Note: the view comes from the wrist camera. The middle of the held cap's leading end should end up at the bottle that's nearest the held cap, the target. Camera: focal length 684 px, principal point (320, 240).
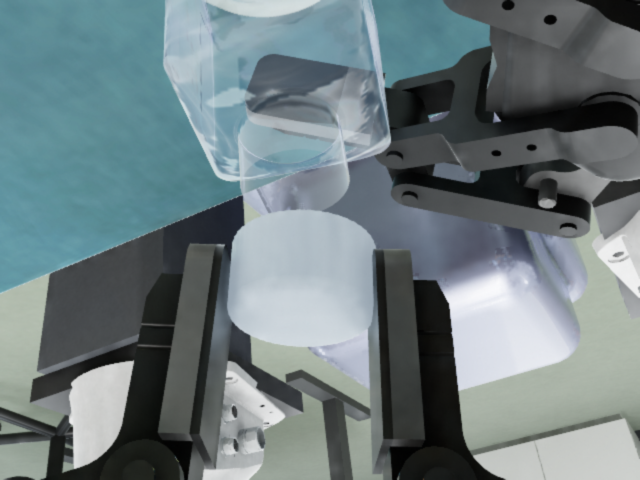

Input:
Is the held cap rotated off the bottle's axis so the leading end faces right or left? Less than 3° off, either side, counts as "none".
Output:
Right
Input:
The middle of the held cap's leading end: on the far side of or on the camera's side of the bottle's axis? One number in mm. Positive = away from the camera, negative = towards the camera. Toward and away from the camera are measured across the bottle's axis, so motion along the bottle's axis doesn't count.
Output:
-0.3
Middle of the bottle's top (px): (289, 128)
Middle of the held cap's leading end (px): (304, 249)
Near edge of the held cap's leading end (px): (299, 208)
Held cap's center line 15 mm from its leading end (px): (301, 315)
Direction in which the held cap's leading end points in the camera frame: [0.02, -0.85, 0.53]
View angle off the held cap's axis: 59°
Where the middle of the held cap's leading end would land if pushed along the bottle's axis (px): (291, 127)
